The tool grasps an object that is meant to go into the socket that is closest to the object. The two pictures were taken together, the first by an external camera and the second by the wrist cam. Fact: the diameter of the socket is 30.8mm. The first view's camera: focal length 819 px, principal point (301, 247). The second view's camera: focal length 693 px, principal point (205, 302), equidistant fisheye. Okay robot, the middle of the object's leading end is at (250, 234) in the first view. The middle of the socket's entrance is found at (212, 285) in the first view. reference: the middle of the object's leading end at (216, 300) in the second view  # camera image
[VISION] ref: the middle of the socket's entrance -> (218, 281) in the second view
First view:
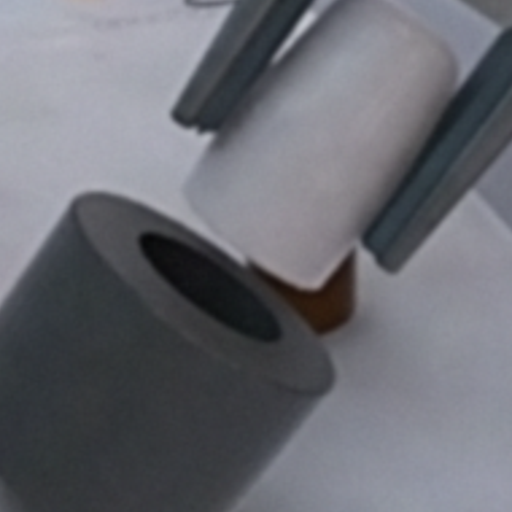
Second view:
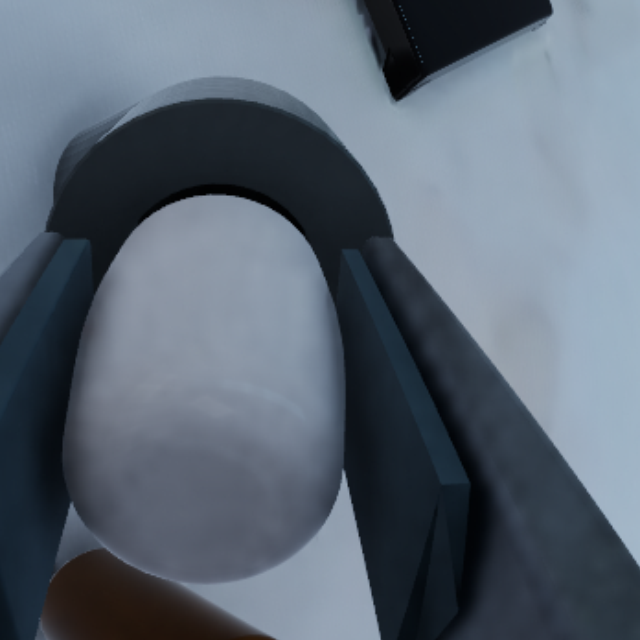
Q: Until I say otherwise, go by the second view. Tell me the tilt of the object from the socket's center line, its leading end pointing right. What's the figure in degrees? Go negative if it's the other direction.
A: 1
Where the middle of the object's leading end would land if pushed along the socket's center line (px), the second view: (218, 268)
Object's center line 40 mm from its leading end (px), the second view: (201, 476)
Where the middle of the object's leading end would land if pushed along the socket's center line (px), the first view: (210, 288)
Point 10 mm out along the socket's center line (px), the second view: (216, 308)
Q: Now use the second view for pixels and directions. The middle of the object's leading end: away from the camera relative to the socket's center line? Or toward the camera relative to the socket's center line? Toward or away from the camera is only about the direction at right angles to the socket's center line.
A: Toward
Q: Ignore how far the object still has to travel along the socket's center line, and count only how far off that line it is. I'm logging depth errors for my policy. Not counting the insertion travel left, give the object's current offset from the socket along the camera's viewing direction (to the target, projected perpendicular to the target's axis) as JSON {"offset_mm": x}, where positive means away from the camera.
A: {"offset_mm": -2}
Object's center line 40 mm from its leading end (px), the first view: (398, 42)
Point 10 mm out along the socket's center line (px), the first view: (245, 241)
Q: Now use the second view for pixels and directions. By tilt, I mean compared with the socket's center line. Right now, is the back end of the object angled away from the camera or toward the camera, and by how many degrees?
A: Toward the camera, 2 degrees
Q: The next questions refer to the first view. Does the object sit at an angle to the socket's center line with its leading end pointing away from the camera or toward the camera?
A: Away
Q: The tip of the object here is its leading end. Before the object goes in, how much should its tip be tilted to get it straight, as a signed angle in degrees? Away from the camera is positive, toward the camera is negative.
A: -2°
